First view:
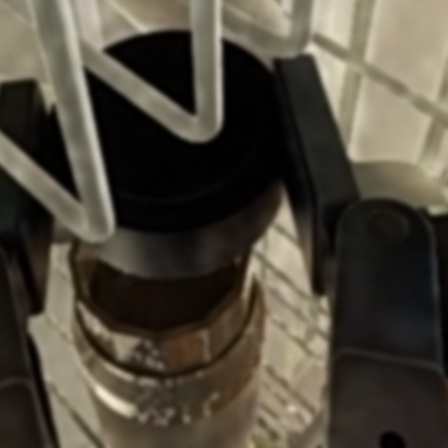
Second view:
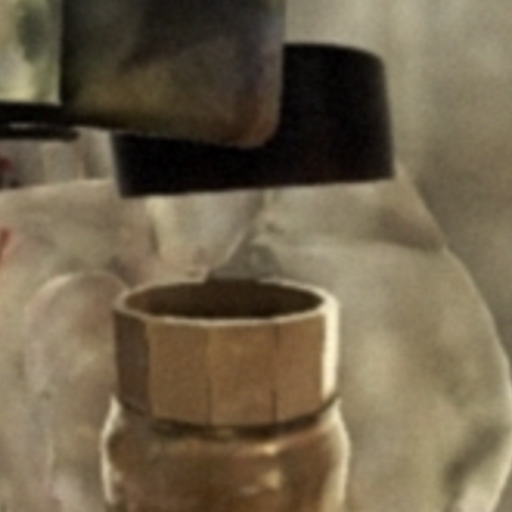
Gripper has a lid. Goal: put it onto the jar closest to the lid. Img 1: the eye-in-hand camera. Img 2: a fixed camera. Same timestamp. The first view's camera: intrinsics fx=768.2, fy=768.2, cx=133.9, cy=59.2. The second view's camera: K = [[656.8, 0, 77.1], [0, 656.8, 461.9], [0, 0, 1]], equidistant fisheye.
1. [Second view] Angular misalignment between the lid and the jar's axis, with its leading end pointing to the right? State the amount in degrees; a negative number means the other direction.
4
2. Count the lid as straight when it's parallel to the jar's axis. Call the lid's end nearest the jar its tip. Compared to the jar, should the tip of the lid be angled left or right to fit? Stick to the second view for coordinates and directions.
Left.
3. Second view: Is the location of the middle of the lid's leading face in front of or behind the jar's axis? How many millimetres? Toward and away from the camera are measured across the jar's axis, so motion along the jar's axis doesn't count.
5 mm in front
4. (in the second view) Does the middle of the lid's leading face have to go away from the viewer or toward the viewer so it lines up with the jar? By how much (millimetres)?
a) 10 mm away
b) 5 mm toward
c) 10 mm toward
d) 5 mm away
d
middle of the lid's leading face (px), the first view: (171, 173)
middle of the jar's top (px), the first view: (158, 251)
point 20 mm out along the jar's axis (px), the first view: (149, 198)
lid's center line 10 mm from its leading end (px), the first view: (167, 145)
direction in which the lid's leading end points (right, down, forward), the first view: [0.11, 0.64, 0.76]
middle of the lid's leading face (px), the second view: (256, 184)
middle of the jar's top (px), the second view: (224, 296)
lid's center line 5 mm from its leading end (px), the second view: (252, 153)
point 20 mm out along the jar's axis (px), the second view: (220, 179)
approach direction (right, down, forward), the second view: [0.08, 0.90, 0.43]
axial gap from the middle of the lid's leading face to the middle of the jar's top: 19 mm
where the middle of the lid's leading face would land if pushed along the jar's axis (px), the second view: (258, 302)
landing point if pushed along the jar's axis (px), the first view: (177, 225)
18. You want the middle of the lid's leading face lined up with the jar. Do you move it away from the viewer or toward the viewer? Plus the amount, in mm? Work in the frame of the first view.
6 mm toward
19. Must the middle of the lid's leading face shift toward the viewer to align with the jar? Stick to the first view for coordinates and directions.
yes
